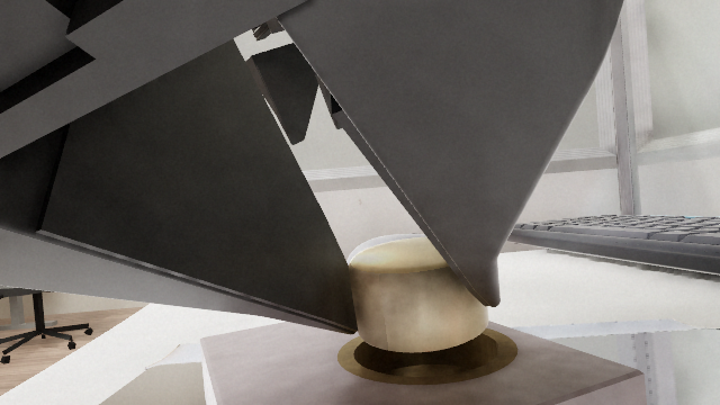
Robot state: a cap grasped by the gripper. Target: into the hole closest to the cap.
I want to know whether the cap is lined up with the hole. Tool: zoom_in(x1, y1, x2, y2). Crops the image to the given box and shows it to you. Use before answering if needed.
zoom_in(270, 115, 560, 405)
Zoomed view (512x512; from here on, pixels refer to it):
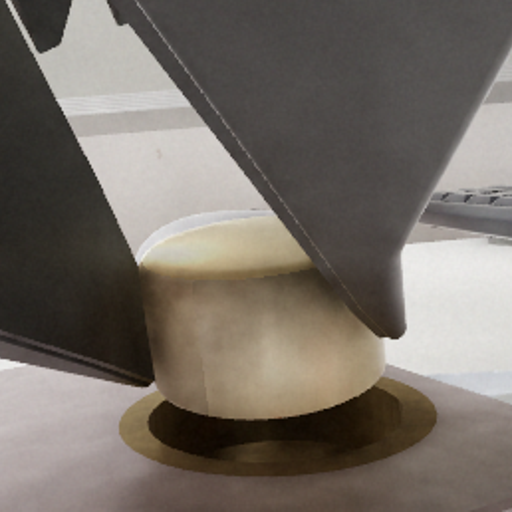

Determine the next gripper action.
Swing the cap's upper end 2° to the right and 7° away from the viewer, pivoting on its bottom. Then slide it straight in.
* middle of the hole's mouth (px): [273, 411]
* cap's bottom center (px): [268, 366]
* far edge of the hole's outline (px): [270, 374]
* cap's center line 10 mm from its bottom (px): [258, 292]
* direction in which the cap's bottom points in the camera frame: [0.14, 0.98, 0.13]
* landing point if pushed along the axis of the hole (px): [272, 412]
